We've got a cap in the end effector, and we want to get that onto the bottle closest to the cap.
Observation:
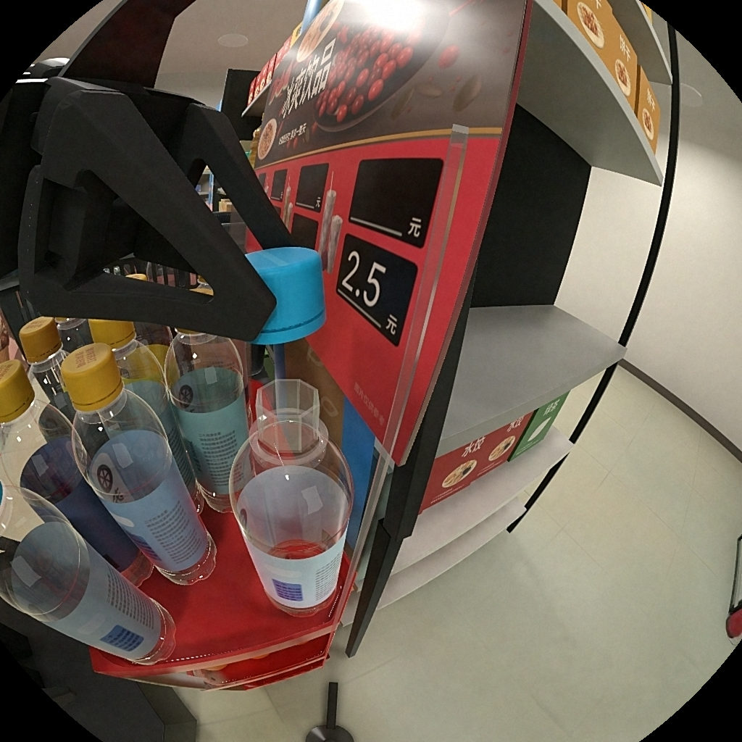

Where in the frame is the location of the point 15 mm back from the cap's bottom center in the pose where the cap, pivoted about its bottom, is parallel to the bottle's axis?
(280, 274)

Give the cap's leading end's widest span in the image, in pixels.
93

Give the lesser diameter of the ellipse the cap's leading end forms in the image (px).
39

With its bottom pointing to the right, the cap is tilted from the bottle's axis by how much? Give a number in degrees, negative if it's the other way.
9

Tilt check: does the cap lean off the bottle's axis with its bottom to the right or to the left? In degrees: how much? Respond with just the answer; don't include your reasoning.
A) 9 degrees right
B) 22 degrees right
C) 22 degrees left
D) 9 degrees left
A

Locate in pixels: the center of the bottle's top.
(287, 397)

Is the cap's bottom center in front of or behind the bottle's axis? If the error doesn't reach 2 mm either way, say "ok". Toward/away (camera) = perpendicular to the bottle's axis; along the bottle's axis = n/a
ok

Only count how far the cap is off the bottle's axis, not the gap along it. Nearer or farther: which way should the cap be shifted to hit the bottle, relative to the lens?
Nearer

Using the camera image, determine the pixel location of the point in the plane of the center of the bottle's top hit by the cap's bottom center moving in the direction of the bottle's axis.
(280, 394)

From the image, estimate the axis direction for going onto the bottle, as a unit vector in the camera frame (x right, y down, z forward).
[-0.14, 0.84, 0.53]

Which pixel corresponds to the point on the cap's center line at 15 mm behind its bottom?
(273, 275)

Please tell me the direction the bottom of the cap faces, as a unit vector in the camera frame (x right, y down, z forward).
[0.00, 0.82, 0.57]

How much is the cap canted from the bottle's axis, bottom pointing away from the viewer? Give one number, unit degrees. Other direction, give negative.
1

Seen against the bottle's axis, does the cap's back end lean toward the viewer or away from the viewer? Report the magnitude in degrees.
1 degree toward

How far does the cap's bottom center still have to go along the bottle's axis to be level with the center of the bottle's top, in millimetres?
29.1 mm

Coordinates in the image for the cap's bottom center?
(279, 320)

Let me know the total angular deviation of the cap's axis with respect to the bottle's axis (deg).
9
